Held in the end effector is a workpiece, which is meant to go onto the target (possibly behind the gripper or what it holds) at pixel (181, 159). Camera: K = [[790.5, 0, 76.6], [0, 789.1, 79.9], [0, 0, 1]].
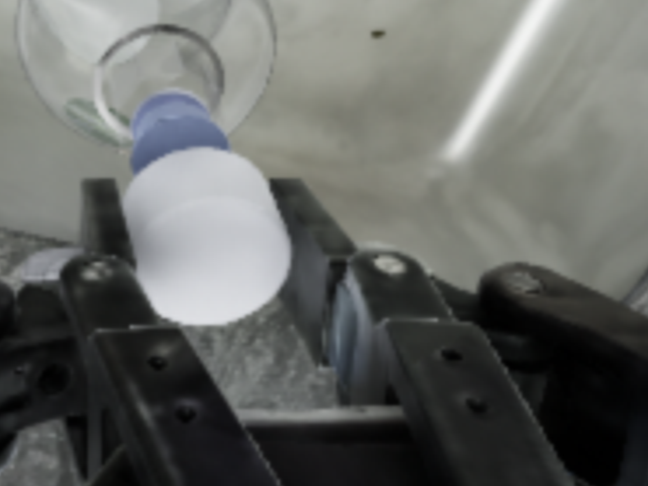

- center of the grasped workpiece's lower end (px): (195,211)
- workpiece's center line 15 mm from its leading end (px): (209,258)
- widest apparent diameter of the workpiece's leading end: 153 px
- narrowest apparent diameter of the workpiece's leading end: 121 px
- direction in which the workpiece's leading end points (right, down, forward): [-0.05, -0.46, 0.89]
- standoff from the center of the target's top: 1.7 mm
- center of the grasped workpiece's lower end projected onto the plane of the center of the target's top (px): (193,206)
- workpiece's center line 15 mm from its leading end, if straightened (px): (209,257)
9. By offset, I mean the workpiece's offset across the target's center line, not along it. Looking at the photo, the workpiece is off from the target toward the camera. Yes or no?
No
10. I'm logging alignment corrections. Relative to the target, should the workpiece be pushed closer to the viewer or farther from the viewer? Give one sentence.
It should be pushed closer to the viewer.
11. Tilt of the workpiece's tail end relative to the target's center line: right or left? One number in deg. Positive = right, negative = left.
0
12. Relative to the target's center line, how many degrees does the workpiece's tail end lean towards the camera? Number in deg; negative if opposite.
-1
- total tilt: 1 deg
